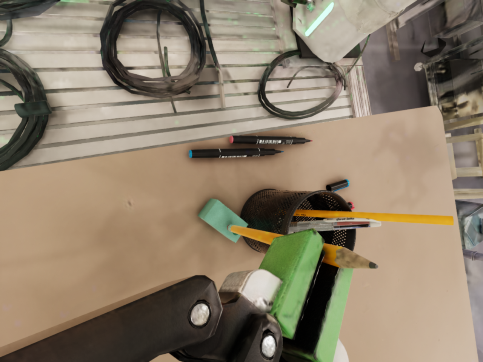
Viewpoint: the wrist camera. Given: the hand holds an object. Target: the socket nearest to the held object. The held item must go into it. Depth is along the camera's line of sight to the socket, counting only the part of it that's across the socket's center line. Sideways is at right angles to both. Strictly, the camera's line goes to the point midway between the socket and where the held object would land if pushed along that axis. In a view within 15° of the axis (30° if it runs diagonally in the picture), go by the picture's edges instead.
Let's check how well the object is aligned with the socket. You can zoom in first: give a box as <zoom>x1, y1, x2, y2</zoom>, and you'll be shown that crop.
<zoom>170, 180, 270, 280</zoom>
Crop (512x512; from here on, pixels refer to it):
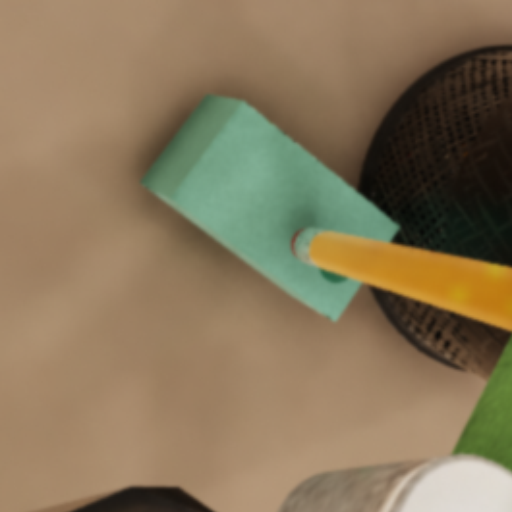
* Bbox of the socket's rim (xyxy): [319, 243, 355, 283]
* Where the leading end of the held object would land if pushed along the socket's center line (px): (302, 242)
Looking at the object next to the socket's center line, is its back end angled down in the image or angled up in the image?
Up
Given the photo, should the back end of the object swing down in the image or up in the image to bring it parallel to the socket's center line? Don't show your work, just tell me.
Down
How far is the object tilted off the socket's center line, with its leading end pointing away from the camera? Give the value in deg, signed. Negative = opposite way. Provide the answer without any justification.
9
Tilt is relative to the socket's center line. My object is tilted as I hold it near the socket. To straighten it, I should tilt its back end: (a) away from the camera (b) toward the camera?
a
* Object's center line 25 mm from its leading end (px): (338, 252)
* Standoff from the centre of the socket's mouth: 2.1 mm
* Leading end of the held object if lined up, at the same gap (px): (341, 265)
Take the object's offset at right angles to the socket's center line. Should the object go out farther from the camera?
Yes
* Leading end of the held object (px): (305, 244)
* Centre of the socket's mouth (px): (337, 263)
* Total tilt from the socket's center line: 9°
